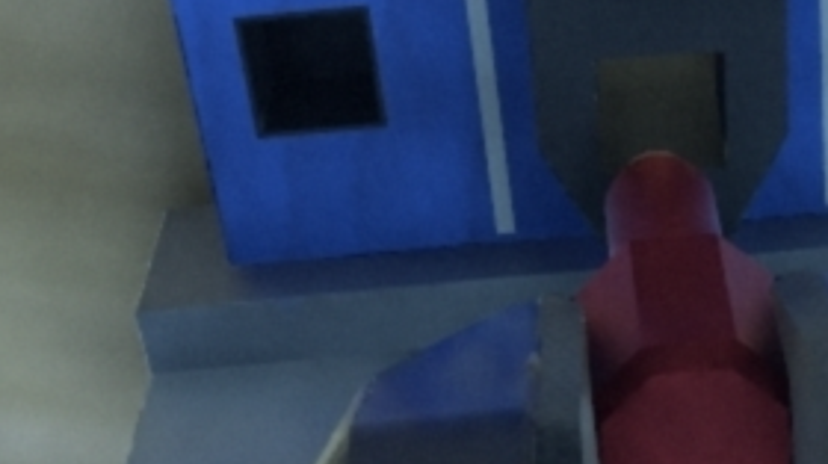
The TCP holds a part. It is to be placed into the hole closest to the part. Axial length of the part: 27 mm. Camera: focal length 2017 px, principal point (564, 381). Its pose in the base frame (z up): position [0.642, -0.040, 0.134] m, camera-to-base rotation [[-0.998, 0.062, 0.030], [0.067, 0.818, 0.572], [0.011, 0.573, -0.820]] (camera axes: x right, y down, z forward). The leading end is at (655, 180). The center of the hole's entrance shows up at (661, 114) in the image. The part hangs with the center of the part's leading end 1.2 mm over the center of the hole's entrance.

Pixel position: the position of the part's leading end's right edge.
(699, 175)
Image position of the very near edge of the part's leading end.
(651, 141)
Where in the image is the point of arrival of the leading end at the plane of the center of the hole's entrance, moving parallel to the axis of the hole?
(654, 170)
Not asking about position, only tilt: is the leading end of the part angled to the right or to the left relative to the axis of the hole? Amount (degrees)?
1.4 degrees left
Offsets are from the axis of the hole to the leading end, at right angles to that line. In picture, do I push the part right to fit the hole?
Yes
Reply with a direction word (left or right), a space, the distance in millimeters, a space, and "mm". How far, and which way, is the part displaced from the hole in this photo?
left 0.7 mm
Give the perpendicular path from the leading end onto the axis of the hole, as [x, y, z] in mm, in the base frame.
[-0.6, -3.8, 0.0]
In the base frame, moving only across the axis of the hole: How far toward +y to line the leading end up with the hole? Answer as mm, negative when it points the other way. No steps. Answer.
-3.8
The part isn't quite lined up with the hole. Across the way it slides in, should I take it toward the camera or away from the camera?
toward
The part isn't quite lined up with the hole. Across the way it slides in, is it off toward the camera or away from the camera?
away
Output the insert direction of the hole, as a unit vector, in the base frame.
[0.00, 0.00, -1.00]
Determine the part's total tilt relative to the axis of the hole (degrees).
1.5
